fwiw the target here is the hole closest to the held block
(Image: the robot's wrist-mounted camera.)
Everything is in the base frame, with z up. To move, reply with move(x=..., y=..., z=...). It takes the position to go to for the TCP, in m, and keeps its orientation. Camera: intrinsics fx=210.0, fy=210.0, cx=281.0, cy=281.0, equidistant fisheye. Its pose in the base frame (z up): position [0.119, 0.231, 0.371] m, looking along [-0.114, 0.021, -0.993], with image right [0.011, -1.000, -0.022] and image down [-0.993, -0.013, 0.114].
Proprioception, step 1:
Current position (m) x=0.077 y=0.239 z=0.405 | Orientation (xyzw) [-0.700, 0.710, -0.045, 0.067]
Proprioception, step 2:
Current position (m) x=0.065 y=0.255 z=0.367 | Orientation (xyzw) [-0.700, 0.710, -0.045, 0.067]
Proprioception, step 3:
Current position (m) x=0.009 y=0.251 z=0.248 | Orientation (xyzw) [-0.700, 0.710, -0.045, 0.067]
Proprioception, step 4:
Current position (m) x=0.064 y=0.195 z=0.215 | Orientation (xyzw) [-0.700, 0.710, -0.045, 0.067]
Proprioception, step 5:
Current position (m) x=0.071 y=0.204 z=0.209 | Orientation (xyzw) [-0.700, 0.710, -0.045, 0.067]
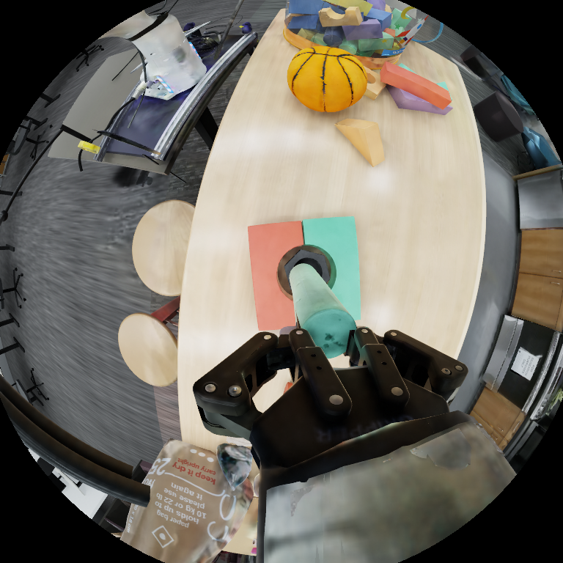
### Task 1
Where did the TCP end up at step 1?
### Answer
x=0.077 y=0.239 z=0.405
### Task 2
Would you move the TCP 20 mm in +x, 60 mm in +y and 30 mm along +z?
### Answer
move(x=0.091, y=0.264, z=0.239)
